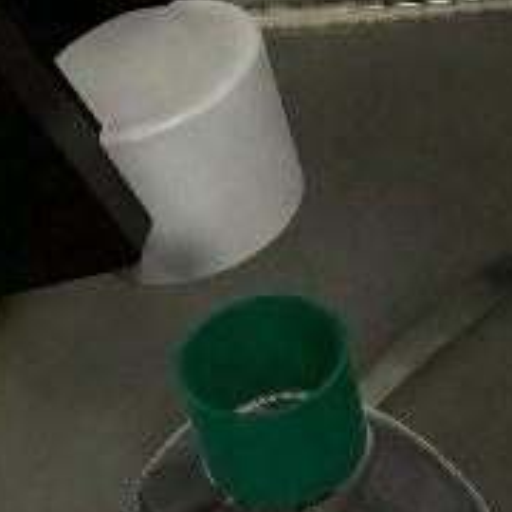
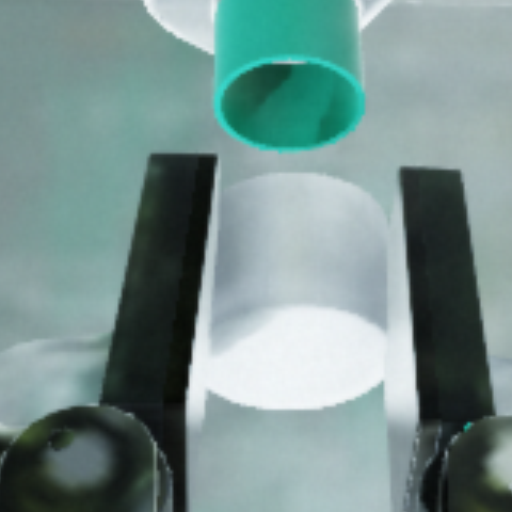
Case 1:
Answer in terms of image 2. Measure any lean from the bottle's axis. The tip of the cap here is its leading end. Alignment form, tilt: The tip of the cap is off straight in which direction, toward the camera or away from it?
The tip is off straight by 3.0° away from the camera.

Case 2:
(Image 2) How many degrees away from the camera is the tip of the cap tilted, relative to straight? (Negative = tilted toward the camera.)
3.0°

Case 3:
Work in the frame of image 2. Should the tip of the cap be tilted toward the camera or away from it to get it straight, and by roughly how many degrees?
Toward the camera, 3.0°

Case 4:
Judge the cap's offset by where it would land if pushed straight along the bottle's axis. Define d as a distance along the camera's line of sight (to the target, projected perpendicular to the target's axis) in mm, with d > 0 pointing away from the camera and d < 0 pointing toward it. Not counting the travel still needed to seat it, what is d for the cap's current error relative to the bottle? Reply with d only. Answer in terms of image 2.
-3

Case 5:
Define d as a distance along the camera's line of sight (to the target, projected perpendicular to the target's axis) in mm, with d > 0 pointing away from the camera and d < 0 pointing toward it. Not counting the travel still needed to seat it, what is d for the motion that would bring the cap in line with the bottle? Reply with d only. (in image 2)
3
